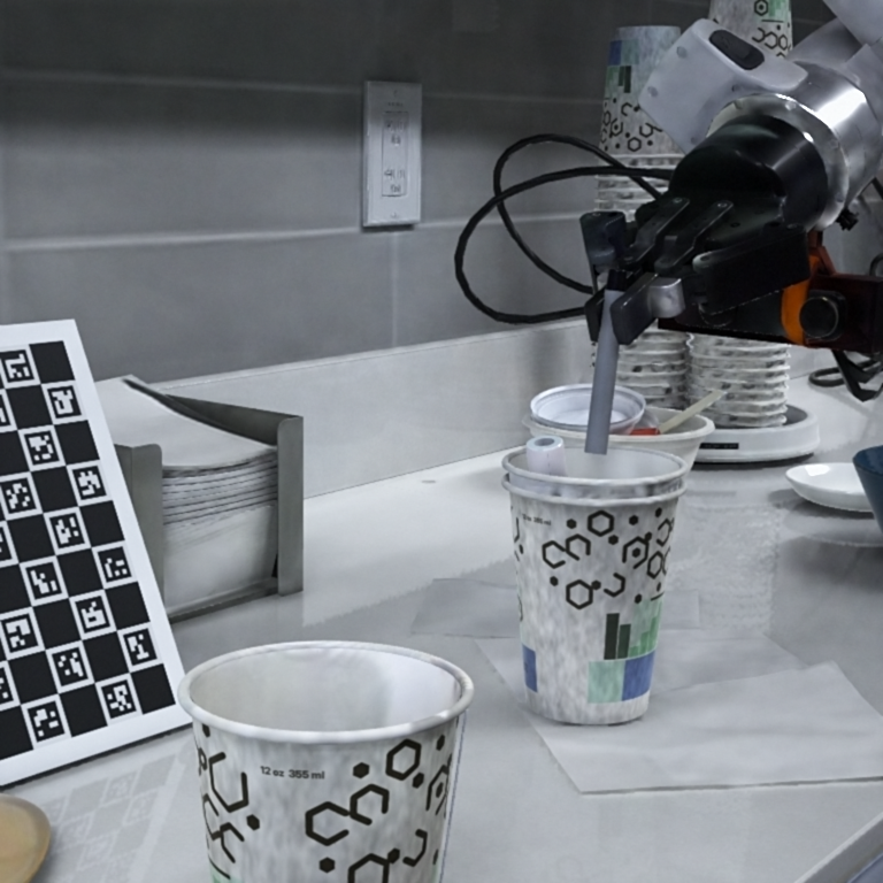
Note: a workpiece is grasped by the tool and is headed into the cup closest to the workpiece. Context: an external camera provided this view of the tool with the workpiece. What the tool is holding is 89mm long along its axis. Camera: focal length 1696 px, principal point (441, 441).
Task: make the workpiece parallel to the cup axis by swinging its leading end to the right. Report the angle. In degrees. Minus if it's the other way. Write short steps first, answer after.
Leading end at (595, 453)
50 mm back along its center line: (607, 350)
If it were straight, that would be at (599, 350)
The difference has a component of 8.9 px to the right
At about 2.09 px/mm, that's 8.9 / 2.09 = 4.3 mm
Its back end leans asin(4.3 / 50) = 5° that way, so its leading end points to the left
=> +5

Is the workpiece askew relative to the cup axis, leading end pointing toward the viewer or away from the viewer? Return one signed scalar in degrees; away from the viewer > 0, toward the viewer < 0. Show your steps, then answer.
If it were straight, the workpiece would be seen about 79° from end-on
It's seen about 87° from end-on
Its back end leans 87 - 79 = 8° away from the viewer, so its leading end points toward the viewer
=> -8

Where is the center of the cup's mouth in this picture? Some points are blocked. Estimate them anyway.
(594, 461)

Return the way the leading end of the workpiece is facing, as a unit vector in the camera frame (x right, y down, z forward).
[-0.12, 0.99, 0.06]

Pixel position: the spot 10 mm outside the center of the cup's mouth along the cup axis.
(594, 441)

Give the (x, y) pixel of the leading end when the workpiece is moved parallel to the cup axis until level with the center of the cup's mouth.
(595, 462)

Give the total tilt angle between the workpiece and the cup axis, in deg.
9 degrees
